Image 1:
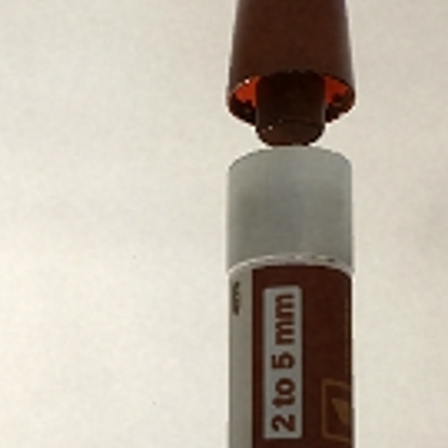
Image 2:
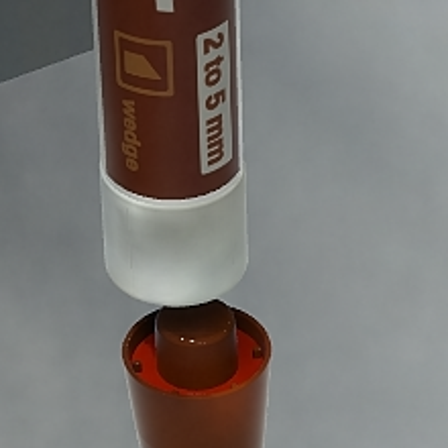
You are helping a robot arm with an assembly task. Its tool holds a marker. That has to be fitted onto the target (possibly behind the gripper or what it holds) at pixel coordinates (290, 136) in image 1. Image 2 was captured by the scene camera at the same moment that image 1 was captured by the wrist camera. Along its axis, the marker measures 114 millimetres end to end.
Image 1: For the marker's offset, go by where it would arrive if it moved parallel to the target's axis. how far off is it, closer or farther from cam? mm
closer, 3.3 mm
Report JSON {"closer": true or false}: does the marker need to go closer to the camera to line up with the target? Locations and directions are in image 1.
{"closer": false}
